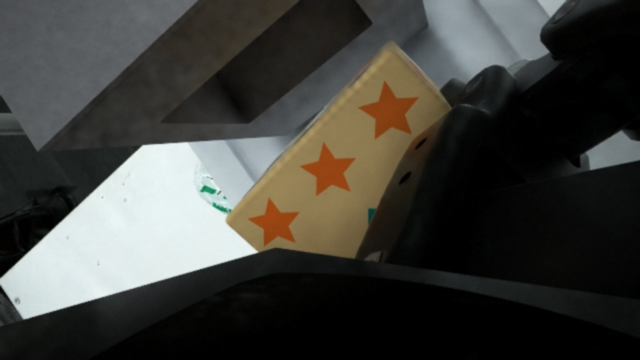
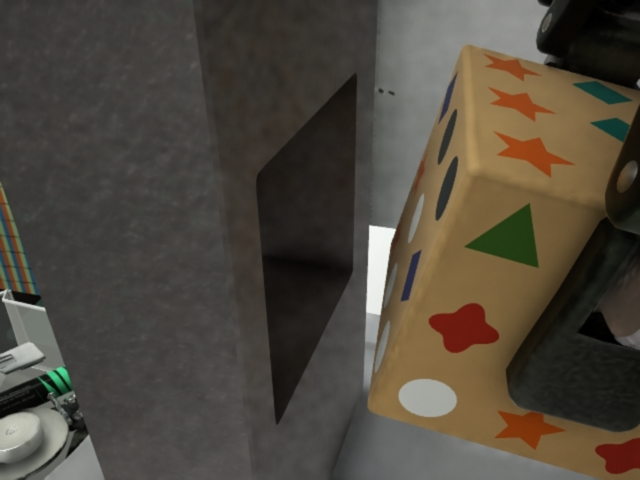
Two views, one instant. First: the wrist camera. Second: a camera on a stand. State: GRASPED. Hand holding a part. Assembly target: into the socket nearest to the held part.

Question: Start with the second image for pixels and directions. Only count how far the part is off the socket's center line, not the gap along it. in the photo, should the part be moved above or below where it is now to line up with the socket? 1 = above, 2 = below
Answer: 2
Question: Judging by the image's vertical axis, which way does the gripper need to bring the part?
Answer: Down
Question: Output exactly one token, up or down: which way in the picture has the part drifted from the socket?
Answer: up
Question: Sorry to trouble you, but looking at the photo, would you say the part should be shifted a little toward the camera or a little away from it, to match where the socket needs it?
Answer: away
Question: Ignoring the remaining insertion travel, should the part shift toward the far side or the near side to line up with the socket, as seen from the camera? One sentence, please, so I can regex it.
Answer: It should shift toward the far side.
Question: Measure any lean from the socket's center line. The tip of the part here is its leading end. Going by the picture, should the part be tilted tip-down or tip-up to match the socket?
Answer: tip-down
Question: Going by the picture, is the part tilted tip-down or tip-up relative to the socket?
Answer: tip-up
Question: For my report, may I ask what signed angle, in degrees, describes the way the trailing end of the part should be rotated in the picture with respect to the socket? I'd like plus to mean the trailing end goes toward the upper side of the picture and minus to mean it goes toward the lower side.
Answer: +7°
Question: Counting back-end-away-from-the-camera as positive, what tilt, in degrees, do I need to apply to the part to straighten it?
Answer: -14 degrees
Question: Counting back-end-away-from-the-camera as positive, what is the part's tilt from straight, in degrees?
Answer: 14 degrees
